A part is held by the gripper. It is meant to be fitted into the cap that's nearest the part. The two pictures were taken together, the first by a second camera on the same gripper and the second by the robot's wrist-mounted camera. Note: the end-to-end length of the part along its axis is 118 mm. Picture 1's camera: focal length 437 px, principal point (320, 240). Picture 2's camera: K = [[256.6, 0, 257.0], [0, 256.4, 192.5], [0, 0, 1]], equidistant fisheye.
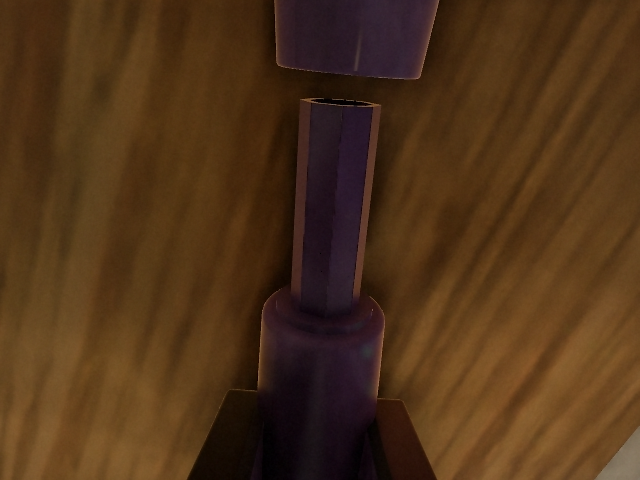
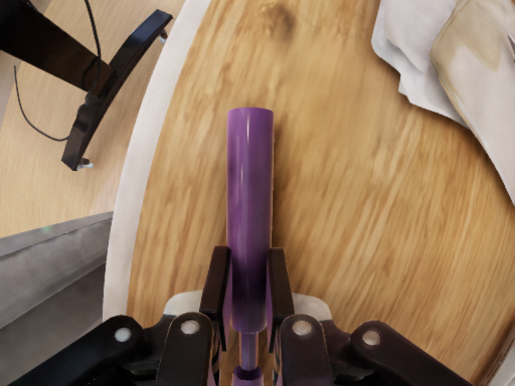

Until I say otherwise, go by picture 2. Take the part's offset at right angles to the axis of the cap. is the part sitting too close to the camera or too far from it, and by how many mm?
too far from the camera, 2.0 mm

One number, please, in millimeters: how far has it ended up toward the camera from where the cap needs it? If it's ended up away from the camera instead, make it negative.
-2.0 mm
